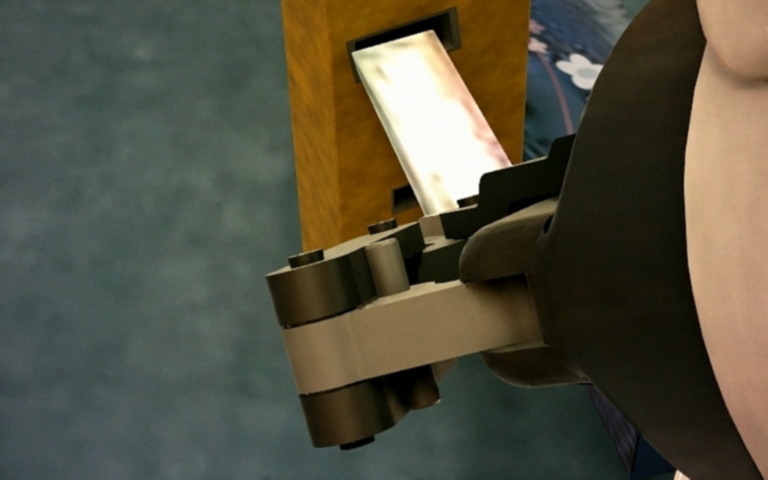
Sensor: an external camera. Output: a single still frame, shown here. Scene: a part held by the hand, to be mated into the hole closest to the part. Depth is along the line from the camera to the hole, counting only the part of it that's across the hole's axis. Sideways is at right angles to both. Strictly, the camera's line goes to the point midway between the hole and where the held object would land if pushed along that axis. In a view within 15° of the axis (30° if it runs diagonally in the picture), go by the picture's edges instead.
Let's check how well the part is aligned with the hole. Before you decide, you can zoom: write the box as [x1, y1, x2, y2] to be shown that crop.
[310, 0, 640, 330]
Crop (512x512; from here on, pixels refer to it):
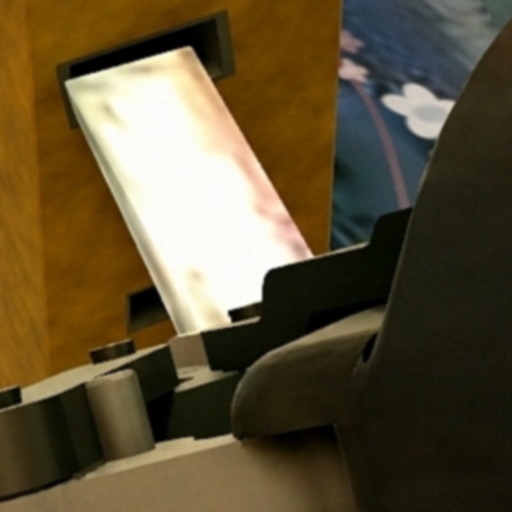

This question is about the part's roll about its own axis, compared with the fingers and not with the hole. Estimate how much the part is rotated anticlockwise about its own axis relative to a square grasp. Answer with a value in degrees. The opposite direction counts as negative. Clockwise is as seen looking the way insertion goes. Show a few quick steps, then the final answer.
Across its leading end, its midline runs from (64,97) to (193,61)
Square in the fingers, that would run from (64,95) to (193,63)
So it's rolled about 2° anticlockwise
=> 2

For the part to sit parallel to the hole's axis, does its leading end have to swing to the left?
yes

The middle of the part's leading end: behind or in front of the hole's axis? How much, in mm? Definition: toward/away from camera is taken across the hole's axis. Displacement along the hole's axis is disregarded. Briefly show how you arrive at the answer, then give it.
Leading end at (129,79), hole at (147,70)
Gap along the axis ≈ 4.1 mm
Pushed straight in, it lands at (116,63)
Its miss has a component of 25.1 px toward the viewer
Scale that way ≈ 4.82 px/mm
Offset = 25.1 / 4.82 = 5.2 mm
=> 5.2 mm in front

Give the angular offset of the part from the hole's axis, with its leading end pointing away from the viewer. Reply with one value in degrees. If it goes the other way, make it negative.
-4

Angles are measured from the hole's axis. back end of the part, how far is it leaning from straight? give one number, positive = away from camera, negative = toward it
+4°

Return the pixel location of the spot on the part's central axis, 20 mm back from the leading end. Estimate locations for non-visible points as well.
(181,176)

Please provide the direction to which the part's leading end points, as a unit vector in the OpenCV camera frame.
[-0.36, -0.75, 0.56]
